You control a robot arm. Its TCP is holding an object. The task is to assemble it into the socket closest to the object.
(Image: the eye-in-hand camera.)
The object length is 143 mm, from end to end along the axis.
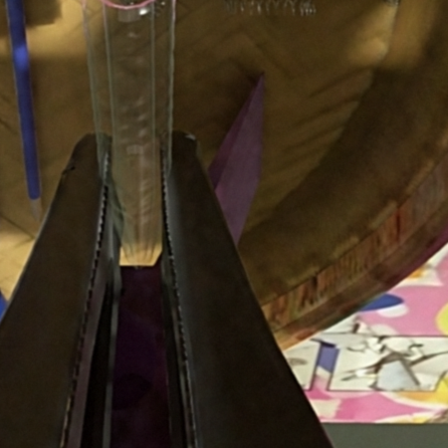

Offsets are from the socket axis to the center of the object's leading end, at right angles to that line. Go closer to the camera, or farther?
Closer.
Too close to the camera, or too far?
Too far.
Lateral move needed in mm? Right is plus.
-5.0 mm
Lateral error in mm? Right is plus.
5.0 mm
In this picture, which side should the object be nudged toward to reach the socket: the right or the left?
It should be nudged toward the left.
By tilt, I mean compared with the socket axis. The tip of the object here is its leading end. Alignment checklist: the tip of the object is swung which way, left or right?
left
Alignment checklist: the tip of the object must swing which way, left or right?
right
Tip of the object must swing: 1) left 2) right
2
